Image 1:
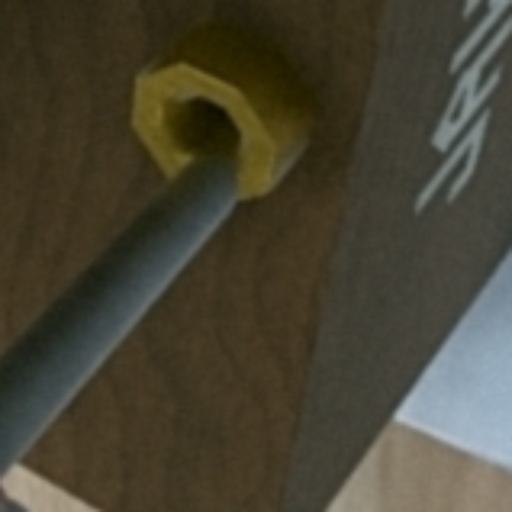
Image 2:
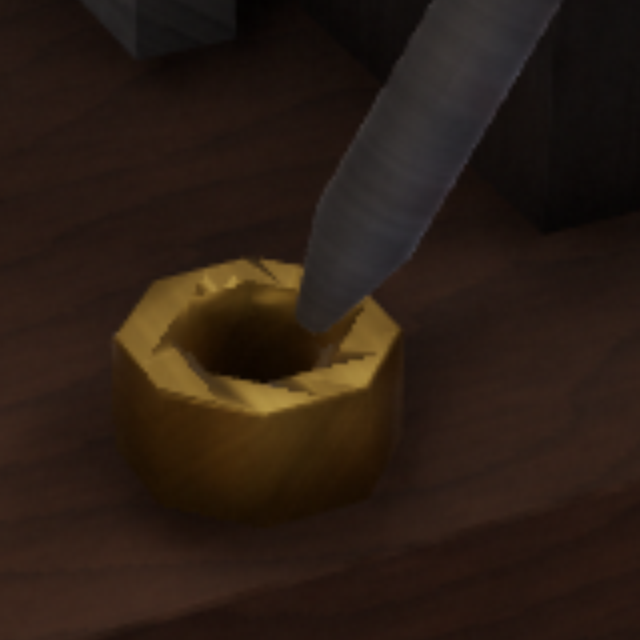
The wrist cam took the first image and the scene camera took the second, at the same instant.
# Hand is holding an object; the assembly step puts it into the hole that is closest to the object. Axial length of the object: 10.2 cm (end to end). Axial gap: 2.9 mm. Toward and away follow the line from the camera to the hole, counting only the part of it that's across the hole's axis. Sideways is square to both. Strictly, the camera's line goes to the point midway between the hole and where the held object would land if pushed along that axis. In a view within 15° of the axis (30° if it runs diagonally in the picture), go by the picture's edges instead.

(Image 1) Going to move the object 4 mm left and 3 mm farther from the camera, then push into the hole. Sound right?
No. Tilt the object's tail end 26° farther from the camera, pivoting on its leading end. Then make that move, and push it straight in.
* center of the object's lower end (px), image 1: [227, 165]
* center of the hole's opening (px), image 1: [201, 136]
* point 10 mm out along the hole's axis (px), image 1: [147, 195]
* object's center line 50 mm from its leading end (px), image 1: [44, 367]
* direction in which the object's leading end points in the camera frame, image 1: [0.37, -0.28, 0.89]
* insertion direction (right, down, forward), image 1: [0.57, -0.56, 0.60]
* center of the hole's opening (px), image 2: [257, 331]
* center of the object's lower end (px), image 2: [309, 324]
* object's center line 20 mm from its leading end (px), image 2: [472, 43]
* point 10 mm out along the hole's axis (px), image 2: [256, 186]
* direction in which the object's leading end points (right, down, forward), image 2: [-0.39, 0.78, 0.48]
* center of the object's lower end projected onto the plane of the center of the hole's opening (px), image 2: [308, 367]
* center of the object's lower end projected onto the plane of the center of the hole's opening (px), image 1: [242, 147]
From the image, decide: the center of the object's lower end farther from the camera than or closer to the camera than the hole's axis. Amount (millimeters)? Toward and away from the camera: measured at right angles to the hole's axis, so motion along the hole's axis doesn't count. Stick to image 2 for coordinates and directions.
closer, 4 mm
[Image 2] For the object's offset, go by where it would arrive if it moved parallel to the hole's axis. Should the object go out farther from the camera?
Yes
